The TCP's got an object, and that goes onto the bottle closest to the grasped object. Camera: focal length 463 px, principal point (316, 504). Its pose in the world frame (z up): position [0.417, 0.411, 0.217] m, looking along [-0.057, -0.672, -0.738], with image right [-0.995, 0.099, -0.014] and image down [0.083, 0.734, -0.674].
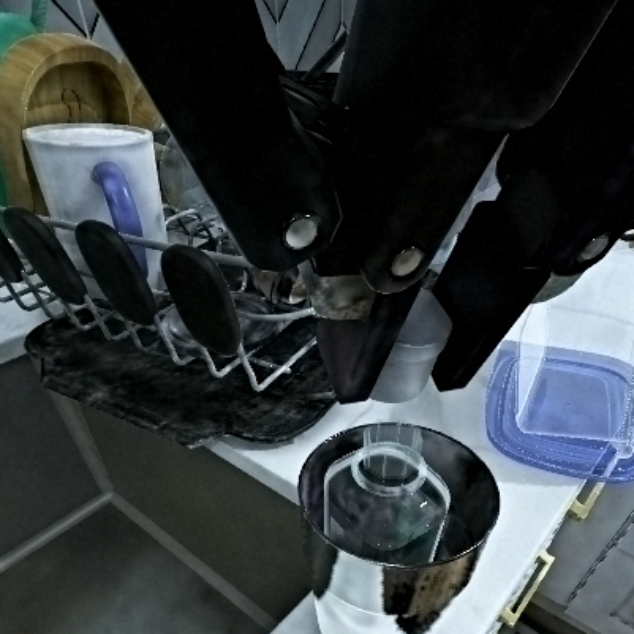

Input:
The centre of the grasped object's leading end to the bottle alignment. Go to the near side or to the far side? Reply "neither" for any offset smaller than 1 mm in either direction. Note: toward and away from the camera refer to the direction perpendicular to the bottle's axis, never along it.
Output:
Far side
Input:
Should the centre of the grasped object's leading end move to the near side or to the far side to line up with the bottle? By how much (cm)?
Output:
Far side, 0.22 cm
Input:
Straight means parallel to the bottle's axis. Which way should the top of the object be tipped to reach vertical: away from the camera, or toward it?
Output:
away
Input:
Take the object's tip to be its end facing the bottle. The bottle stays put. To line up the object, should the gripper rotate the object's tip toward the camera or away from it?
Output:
Rotate the tip 10° toward the camera.
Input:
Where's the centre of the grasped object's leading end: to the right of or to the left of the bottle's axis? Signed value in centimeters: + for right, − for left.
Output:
-0.47
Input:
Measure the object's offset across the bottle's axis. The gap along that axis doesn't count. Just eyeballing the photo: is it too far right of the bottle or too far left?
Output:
It's too far left.
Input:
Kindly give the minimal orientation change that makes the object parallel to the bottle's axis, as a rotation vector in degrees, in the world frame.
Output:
[12, 7, 0]
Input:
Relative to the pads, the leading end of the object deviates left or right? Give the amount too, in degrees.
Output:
0 deg
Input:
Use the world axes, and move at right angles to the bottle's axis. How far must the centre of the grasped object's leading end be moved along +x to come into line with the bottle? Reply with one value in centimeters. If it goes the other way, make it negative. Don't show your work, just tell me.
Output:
-0.51
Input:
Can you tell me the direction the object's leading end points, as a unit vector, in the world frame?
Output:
[0.12, -0.22, -0.97]
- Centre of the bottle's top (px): (393, 435)
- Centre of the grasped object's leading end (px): (384, 371)
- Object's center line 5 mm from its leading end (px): (389, 356)
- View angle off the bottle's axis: 51 deg
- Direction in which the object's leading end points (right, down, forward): [-0.13, 0.51, 0.85]
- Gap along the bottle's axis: 2.28 cm
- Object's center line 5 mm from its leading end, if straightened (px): (386, 354)
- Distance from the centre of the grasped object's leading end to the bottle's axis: 0.52 cm
